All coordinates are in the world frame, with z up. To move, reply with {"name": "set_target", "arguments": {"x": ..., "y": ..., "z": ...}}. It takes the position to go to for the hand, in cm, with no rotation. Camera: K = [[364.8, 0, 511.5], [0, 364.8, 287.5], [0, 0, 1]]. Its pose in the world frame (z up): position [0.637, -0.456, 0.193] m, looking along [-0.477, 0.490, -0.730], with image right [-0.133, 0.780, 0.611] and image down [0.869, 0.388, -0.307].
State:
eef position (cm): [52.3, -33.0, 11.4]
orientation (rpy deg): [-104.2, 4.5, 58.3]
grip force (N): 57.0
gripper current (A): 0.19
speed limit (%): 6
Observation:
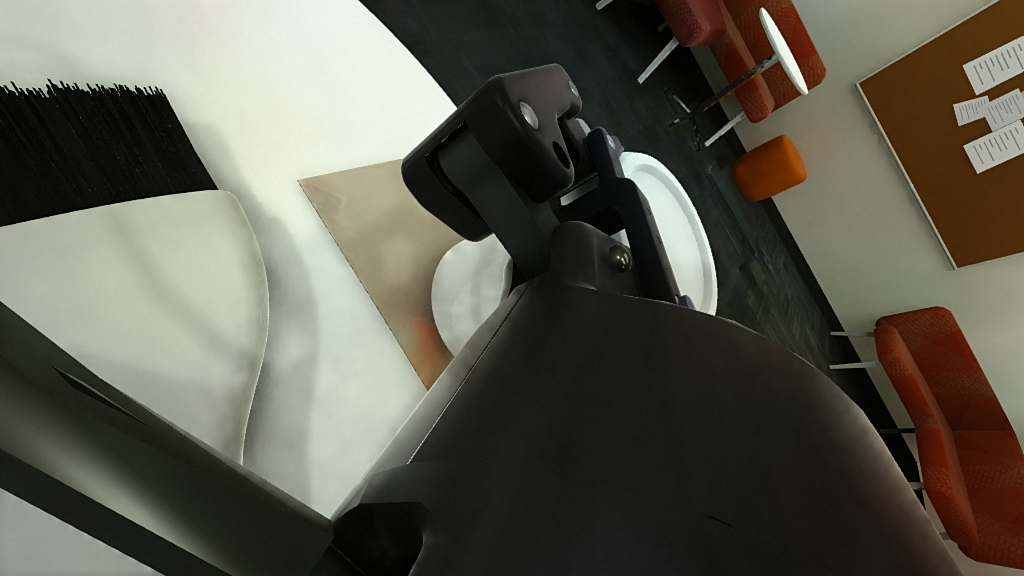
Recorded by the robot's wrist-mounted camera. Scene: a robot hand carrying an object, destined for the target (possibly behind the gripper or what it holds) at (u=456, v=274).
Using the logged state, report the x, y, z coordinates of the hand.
[52.3, -33.0, 11.4]
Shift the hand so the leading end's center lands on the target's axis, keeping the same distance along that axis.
{"name": "set_target", "arguments": {"x": 50.9, "y": -35.8, "z": 11.4}}
